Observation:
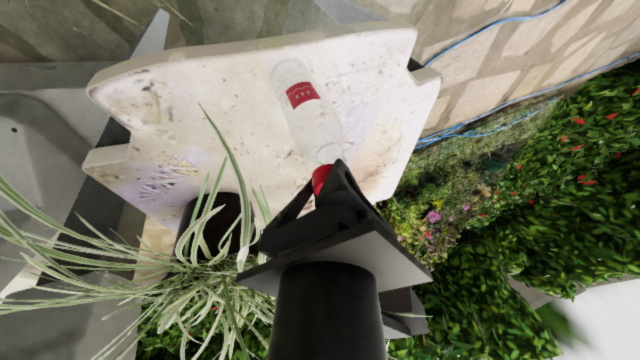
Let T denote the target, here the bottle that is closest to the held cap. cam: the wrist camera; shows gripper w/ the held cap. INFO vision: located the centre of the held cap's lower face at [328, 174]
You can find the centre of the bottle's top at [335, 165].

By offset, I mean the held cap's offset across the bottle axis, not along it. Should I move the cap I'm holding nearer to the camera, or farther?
I should move it farther.
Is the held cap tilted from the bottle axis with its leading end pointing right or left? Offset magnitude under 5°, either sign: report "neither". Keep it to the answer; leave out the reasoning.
Right
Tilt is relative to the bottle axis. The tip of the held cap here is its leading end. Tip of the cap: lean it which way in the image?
Left
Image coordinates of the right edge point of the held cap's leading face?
[344, 169]
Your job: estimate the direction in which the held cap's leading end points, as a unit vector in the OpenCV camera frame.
[-0.11, -0.80, 0.60]
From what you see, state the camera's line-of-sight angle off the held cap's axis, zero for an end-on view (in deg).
52°
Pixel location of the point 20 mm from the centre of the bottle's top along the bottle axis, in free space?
[343, 180]
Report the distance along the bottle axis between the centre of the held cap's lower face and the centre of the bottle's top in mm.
10 mm
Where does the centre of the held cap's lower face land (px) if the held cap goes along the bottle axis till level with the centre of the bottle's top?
[324, 167]
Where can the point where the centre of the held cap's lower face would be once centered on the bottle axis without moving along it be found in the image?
[339, 172]
